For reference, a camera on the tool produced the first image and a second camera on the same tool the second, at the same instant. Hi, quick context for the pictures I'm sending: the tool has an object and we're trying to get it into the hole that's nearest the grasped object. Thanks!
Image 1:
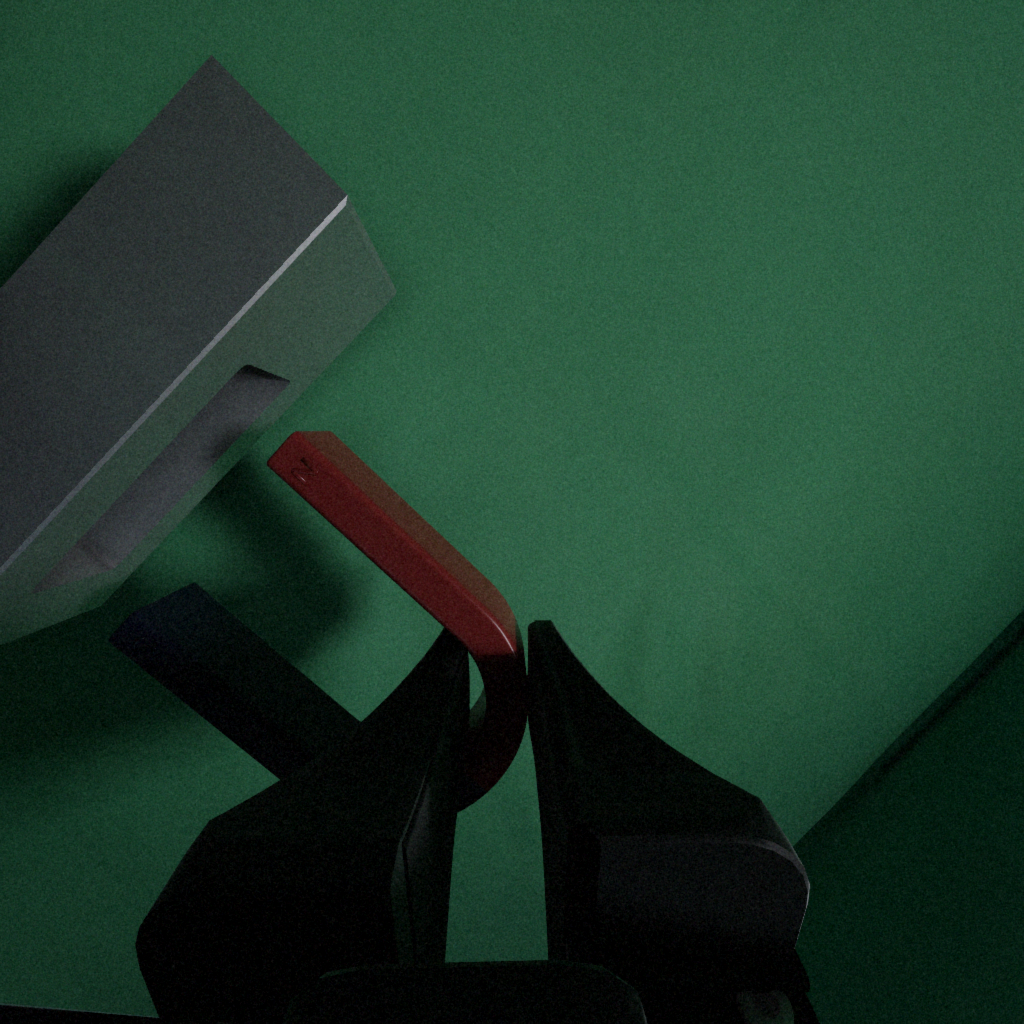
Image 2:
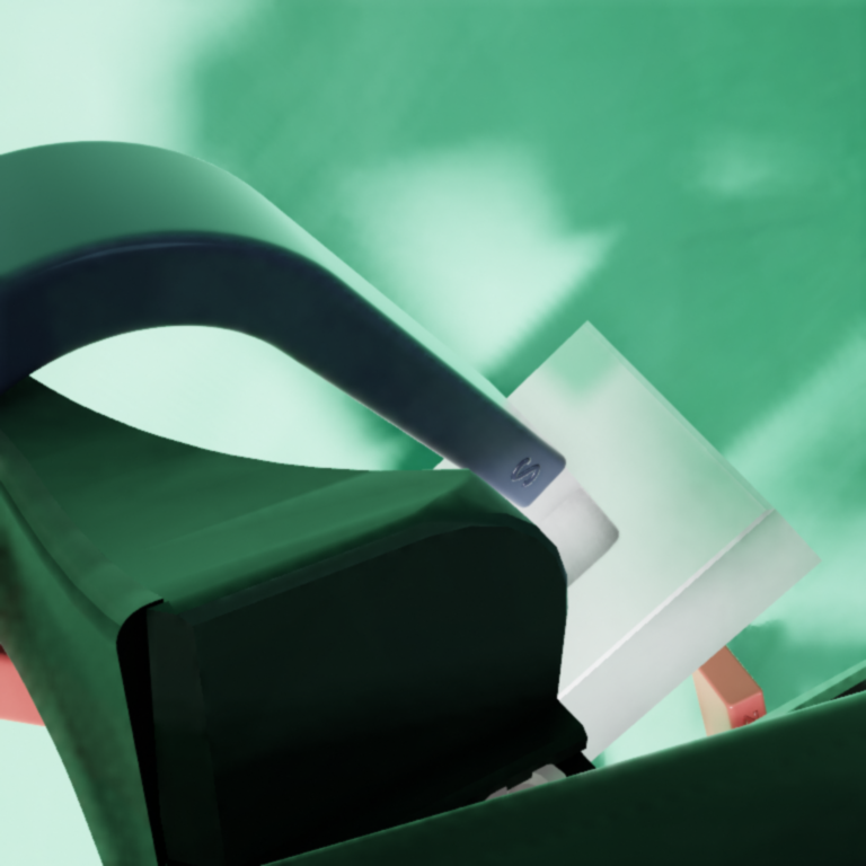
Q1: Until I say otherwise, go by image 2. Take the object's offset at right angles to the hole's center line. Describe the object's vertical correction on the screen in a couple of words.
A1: Move it down

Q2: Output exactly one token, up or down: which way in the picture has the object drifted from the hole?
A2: up

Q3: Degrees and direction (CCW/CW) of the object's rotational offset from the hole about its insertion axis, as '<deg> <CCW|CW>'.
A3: 4 CCW

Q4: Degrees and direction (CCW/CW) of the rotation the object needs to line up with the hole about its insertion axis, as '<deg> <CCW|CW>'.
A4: 4 CW

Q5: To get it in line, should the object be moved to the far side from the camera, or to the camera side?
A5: To the camera side, 1.9 mm.

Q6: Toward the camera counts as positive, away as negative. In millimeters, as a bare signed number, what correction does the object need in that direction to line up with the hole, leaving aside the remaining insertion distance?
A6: 1.9

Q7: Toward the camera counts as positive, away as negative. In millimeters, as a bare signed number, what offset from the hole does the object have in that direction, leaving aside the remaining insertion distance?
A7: -1.9
